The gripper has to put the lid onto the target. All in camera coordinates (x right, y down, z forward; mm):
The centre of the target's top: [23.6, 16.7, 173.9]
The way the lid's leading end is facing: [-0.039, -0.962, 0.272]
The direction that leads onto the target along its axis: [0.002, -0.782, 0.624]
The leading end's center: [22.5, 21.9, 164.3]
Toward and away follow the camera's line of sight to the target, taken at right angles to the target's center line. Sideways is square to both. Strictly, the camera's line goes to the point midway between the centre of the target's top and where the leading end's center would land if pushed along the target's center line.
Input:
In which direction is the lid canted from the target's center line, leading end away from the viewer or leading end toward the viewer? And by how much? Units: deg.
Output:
Toward, 23°
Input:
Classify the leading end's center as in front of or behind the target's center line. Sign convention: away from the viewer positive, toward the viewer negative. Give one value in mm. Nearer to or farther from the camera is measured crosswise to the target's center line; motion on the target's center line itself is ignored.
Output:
-4.4
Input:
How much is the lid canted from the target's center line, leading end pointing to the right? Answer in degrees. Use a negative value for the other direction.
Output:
1
